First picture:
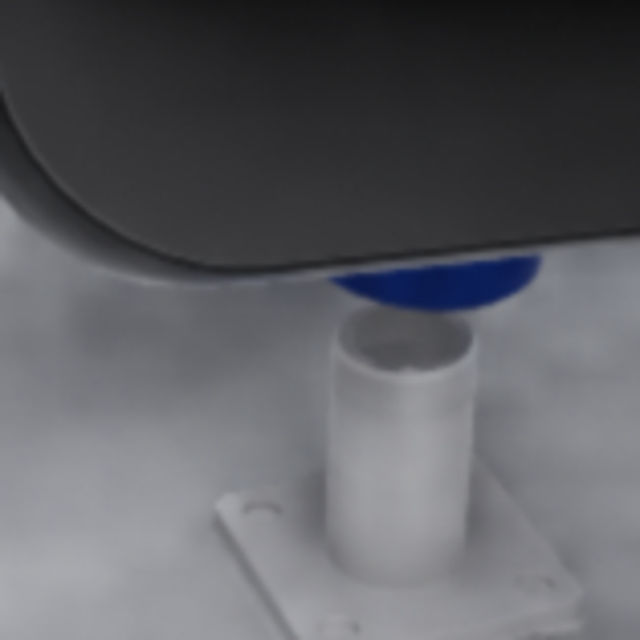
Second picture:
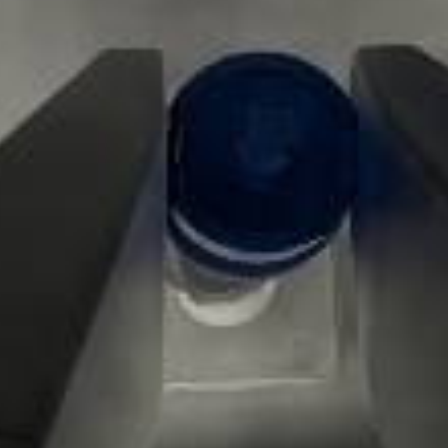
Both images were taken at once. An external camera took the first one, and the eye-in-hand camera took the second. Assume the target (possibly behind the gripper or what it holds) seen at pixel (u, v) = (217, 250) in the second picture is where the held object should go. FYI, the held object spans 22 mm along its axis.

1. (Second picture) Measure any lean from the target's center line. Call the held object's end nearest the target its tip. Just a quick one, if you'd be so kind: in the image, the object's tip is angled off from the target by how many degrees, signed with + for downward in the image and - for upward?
-2°
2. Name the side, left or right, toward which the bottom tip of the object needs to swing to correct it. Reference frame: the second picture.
right
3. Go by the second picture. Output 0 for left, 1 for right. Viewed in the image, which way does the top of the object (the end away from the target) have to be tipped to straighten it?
0
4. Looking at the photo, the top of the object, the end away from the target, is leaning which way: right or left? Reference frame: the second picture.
right
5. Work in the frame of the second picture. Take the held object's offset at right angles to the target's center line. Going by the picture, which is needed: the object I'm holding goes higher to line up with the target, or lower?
lower
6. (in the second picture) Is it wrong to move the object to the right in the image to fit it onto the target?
Yes
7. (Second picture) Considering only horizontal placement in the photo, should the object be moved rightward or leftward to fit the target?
It should be moved leftward.
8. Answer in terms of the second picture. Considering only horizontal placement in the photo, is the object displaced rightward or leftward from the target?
It's displaced rightward.
